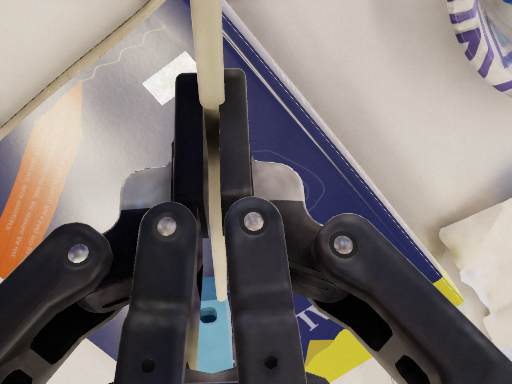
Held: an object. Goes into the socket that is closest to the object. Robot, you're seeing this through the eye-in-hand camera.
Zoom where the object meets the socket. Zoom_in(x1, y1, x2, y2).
zoom_in(180, 270, 280, 370)
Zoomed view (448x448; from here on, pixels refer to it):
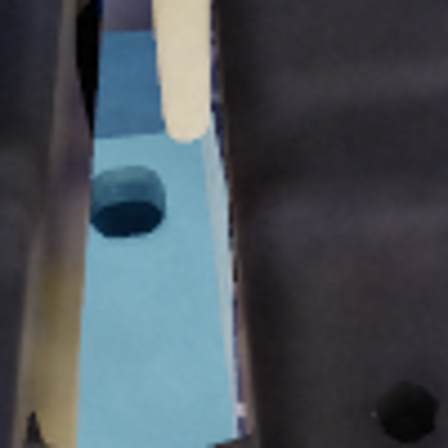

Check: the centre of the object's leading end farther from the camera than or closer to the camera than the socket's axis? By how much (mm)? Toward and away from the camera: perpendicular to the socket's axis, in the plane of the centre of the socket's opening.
Closer, 2.0 mm

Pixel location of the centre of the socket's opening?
[126, 201]

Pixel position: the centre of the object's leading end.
[187, 127]

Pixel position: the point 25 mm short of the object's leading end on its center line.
[182, 34]

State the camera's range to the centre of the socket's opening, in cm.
30.6 cm

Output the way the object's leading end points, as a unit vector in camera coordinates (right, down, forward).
[-0.03, 0.49, 0.87]

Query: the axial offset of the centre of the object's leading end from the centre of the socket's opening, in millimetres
31.5 mm

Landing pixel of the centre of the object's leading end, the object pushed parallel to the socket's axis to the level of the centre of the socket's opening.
[186, 217]

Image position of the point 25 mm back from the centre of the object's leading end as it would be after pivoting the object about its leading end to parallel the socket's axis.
[188, 41]
